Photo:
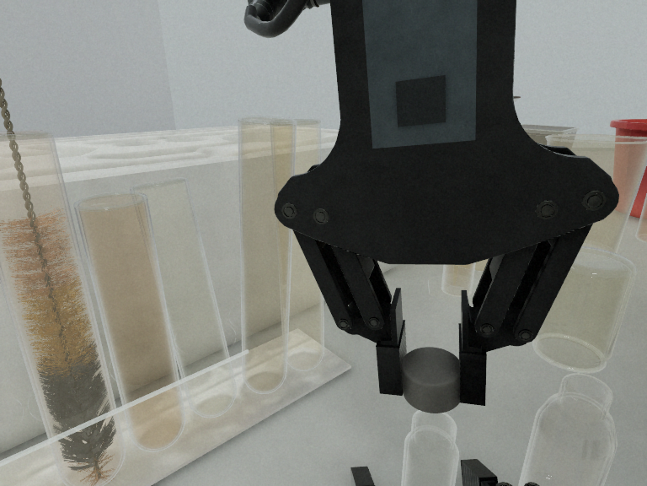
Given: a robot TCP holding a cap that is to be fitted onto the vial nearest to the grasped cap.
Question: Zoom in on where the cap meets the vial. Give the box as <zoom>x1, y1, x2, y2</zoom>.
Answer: <zoom>340, 326, 500, 486</zoom>
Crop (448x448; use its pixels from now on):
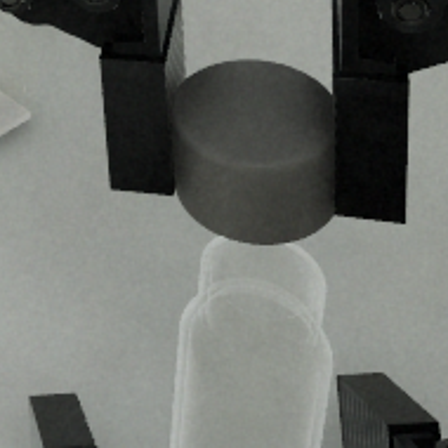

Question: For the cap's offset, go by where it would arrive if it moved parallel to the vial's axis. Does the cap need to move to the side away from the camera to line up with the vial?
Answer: Yes

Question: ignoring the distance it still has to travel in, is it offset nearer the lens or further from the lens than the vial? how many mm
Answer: nearer the lens, 3.5 mm

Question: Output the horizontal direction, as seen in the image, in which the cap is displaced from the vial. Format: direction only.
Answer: left

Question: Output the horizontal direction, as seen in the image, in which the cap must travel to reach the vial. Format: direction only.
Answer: right

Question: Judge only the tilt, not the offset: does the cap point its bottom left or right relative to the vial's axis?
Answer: Right

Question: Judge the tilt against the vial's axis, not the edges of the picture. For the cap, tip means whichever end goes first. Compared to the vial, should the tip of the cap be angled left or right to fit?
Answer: Left.

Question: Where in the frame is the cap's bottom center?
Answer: (256, 186)

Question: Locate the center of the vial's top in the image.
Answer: (262, 266)

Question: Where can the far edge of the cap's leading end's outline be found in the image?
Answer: (261, 131)

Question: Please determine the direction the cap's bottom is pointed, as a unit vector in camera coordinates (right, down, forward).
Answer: [0.12, 0.92, 0.36]

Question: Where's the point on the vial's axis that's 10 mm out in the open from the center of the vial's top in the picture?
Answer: (269, 206)

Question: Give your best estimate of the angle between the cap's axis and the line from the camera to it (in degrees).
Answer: 47°

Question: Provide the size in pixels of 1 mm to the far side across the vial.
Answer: 5.6

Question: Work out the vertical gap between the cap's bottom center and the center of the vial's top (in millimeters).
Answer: 15.7 mm

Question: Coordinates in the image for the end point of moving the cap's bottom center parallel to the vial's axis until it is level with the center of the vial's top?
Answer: (246, 282)
